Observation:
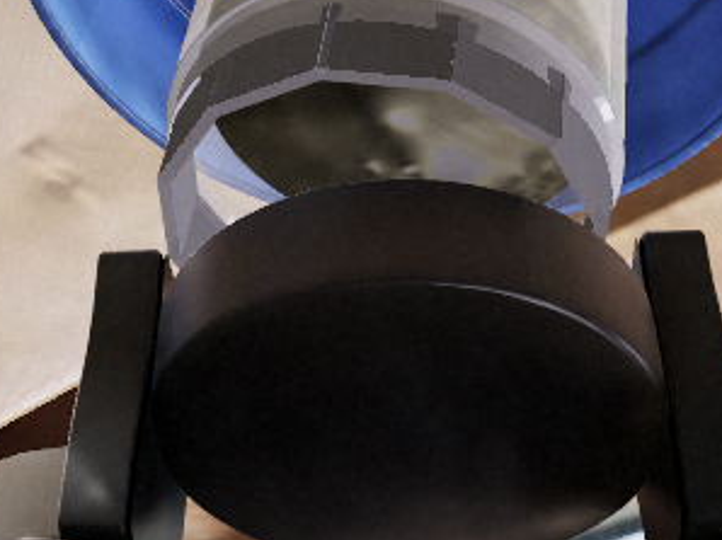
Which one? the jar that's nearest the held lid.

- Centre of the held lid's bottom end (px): (404, 347)
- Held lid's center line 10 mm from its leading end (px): (406, 423)
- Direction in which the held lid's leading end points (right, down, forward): [0.02, -0.78, 0.62]
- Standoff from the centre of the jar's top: 4 mm
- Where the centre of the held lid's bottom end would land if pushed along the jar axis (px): (409, 317)
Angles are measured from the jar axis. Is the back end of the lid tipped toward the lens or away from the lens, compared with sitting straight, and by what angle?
Toward the lens, 3°
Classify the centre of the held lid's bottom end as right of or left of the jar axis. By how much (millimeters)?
Right, 4 mm
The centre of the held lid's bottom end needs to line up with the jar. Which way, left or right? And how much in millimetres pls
Left, 4 mm
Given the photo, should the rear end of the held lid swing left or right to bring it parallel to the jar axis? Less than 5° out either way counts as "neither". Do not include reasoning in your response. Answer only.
Left
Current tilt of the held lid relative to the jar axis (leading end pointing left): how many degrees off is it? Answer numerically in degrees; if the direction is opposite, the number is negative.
+7
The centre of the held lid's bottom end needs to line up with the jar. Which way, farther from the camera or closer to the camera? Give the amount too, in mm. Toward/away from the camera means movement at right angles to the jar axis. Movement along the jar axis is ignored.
Closer, 11 mm
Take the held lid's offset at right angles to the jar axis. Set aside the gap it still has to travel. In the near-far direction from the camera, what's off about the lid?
It's too far from the camera.
